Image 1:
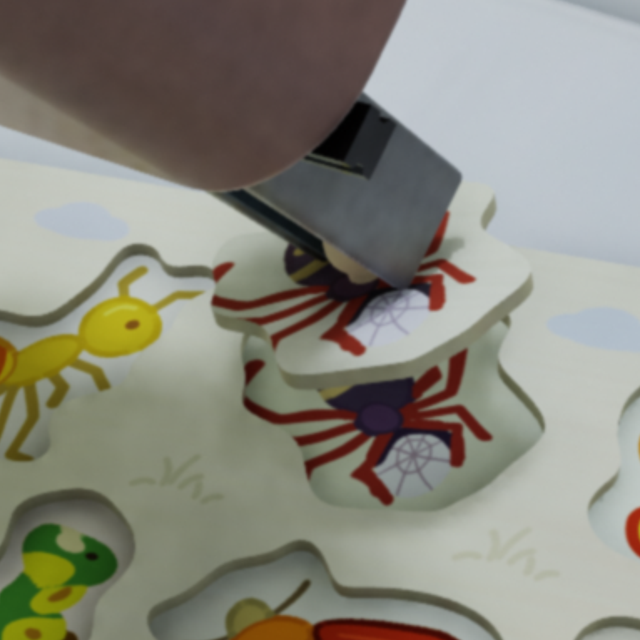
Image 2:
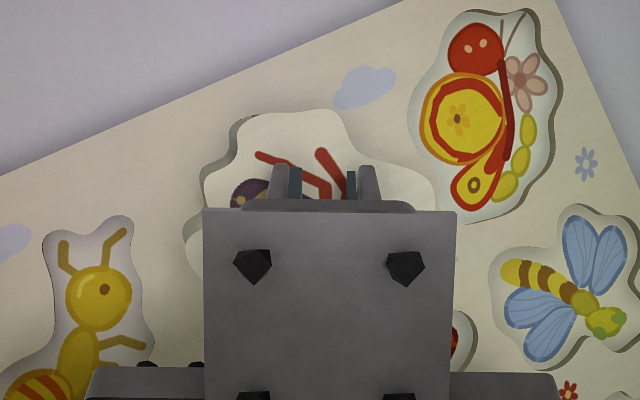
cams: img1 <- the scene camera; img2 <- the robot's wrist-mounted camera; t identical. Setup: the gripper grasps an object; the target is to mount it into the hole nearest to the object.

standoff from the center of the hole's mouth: 29.6 mm
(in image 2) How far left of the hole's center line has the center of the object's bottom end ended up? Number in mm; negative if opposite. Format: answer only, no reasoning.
+2.5
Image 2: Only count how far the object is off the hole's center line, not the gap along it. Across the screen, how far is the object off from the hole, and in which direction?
2.5 mm to the left
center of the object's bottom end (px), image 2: [313, 230]
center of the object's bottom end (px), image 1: [362, 283]
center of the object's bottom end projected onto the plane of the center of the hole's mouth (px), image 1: [363, 390]
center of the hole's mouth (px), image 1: [386, 386]
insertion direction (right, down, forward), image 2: [-0.28, 0.03, 0.96]
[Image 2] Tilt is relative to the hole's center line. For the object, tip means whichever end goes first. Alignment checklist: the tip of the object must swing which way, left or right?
left
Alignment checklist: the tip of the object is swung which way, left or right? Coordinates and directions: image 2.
right
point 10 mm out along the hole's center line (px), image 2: [303, 216]
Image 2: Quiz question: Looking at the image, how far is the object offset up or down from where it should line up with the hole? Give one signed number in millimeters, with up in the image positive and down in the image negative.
-4.1 mm
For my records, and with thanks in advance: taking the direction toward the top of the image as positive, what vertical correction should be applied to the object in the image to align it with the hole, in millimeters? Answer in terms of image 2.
+4.1 mm
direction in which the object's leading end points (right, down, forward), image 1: [0.29, 0.72, 0.63]
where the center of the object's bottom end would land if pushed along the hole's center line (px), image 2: [286, 230]
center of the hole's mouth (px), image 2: [294, 216]
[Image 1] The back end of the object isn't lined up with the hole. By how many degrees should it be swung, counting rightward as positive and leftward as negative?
+11°
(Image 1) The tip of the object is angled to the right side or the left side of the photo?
It is angled to the right side.
